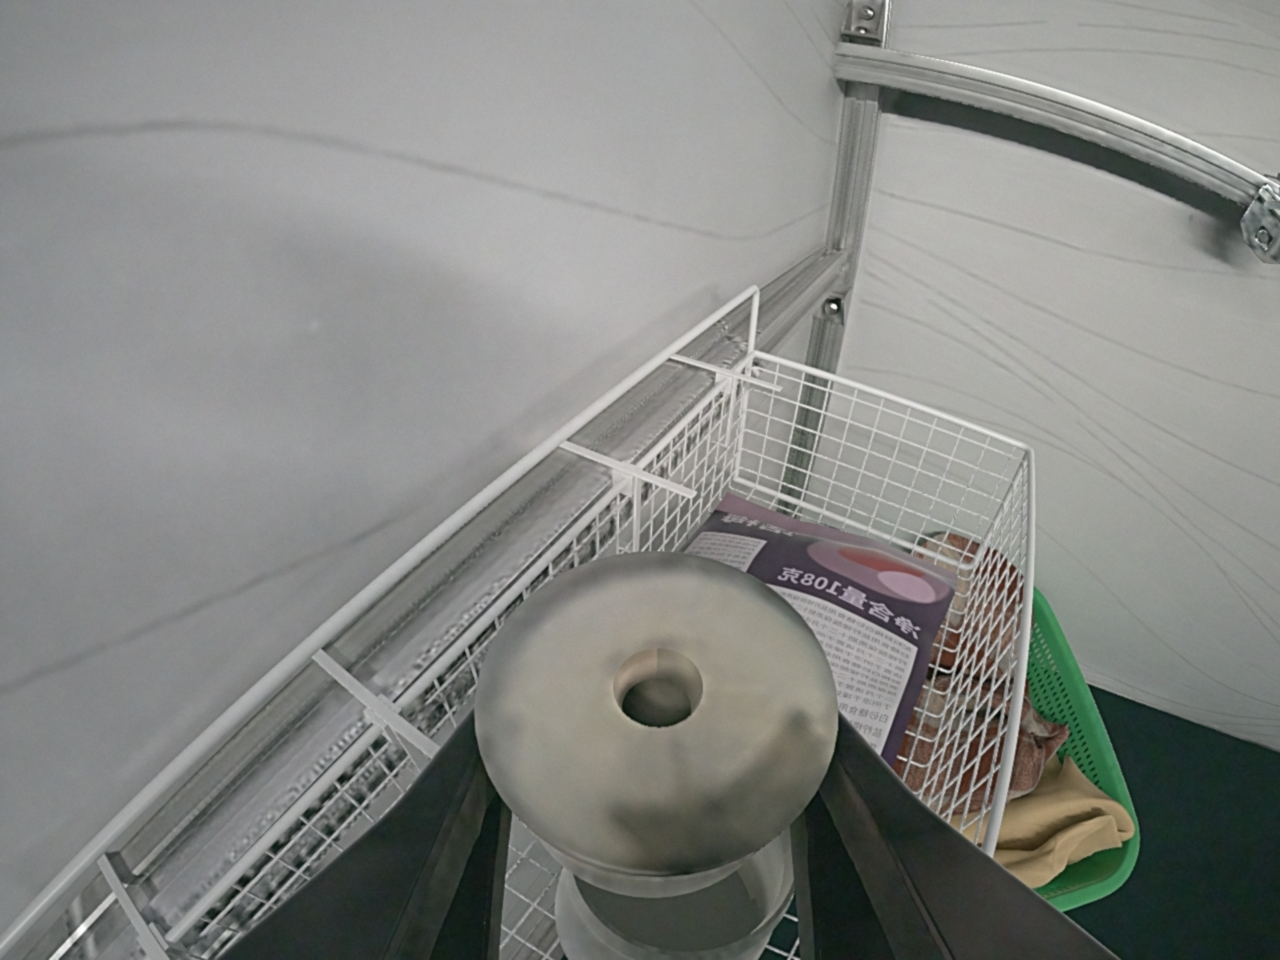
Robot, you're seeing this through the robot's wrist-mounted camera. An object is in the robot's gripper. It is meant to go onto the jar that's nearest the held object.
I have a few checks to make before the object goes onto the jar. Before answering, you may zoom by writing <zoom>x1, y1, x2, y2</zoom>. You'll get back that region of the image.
<zoom>360, 410, 910, 960</zoom>
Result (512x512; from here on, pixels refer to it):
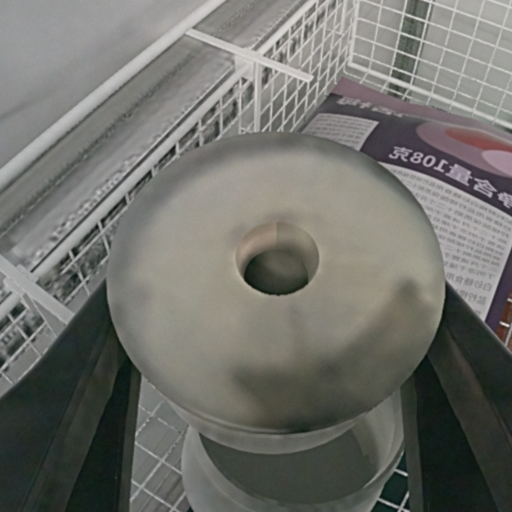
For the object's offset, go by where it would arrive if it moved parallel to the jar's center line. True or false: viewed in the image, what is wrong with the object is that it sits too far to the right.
False
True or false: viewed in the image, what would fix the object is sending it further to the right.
True
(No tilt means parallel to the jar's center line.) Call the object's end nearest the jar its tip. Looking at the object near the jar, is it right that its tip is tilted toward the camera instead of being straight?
No
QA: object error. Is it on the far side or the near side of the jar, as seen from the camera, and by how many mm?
Far side, 10 mm
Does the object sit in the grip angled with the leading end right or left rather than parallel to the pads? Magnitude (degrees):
0°
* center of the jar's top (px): x=305, y=405
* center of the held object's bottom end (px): x=272, y=333
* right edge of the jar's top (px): x=414, y=416
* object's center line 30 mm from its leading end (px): x=276, y=274
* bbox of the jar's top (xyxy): [194, 311, 412, 508]
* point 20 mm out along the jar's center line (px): x=314, y=374
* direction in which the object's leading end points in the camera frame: [0.00, 0.71, 0.70]
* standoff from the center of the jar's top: 13 mm
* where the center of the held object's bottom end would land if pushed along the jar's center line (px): x=270, y=355
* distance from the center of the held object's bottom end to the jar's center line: 14 mm
